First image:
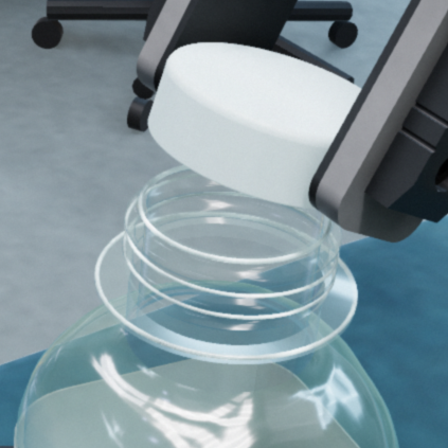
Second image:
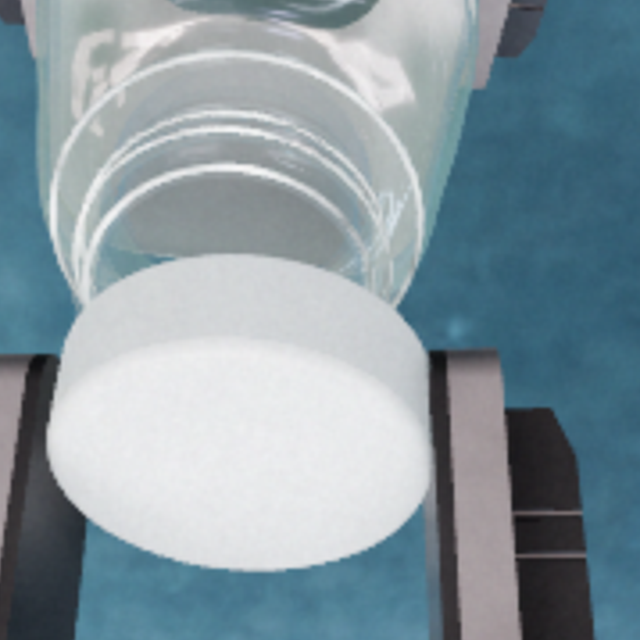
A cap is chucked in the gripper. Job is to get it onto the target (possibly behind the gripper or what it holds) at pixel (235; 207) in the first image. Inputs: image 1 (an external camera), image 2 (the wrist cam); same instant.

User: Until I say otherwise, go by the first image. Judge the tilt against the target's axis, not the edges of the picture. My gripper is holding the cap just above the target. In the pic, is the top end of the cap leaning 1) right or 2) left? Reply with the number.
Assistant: 1
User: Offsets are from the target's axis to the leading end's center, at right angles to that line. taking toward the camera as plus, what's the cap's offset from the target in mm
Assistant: -5.4 mm
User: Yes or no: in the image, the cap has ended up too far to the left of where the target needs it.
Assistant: No
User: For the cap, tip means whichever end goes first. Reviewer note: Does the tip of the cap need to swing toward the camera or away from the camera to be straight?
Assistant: The tip needs to swing 6° away from the camera.
